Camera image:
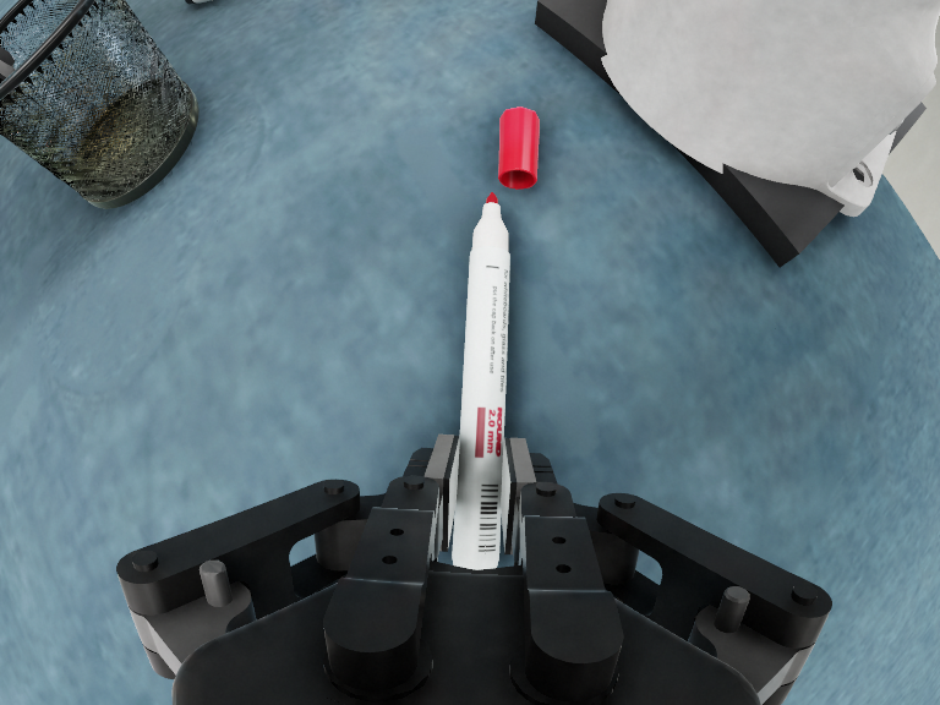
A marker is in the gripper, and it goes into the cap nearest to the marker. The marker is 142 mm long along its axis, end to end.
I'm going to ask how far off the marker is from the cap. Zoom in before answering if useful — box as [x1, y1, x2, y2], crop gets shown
[430, 150, 580, 300]
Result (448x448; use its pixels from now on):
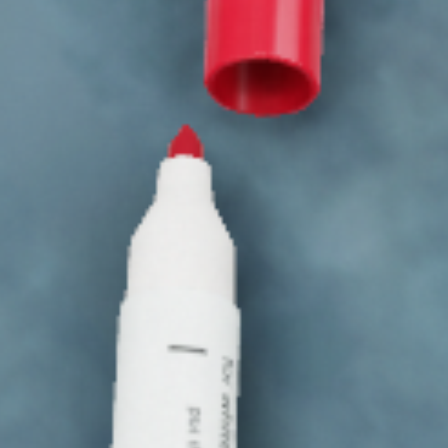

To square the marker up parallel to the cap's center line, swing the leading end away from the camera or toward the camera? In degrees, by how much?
toward, 1 degree

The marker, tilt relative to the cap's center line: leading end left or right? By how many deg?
left, 1 degree

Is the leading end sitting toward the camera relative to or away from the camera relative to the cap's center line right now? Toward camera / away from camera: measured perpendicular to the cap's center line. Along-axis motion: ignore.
toward
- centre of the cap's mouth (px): [262, 87]
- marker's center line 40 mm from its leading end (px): [175, 419]
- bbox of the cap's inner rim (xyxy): [211, 59, 312, 113]
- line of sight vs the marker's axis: 58 degrees
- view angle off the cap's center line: 57 degrees
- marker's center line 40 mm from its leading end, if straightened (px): [167, 421]
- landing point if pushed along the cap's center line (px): [190, 74]
